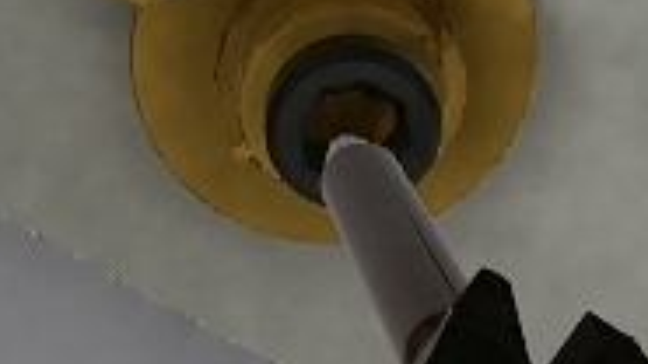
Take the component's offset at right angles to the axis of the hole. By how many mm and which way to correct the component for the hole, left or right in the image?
1.1 mm right

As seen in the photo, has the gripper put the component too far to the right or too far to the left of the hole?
It has put it too far to the left.

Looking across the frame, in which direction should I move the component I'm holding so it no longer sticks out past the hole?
To the right.

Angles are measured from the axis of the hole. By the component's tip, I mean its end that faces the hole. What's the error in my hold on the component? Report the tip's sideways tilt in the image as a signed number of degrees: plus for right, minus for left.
-5°

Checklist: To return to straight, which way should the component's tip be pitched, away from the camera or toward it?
The tip should be pitched 7° toward the camera.

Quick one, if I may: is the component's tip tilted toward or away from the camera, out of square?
Away

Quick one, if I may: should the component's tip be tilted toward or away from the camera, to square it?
Toward

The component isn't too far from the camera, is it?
No, it isn't.

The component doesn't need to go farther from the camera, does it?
Yes, it does.

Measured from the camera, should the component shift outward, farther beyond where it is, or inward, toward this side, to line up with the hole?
Outward
